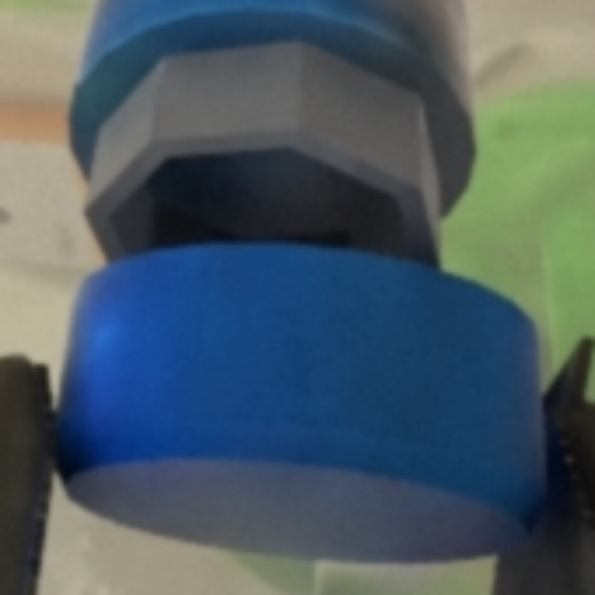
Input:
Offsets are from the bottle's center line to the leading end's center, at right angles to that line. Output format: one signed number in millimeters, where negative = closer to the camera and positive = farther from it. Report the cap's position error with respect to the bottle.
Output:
2.4
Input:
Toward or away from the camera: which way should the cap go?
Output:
Toward the camera
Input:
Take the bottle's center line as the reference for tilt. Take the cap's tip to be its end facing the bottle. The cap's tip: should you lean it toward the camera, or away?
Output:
away
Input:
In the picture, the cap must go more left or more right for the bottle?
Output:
More left
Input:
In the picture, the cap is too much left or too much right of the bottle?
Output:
Too much right
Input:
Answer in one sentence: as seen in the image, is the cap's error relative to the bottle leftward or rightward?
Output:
Its error is rightward.
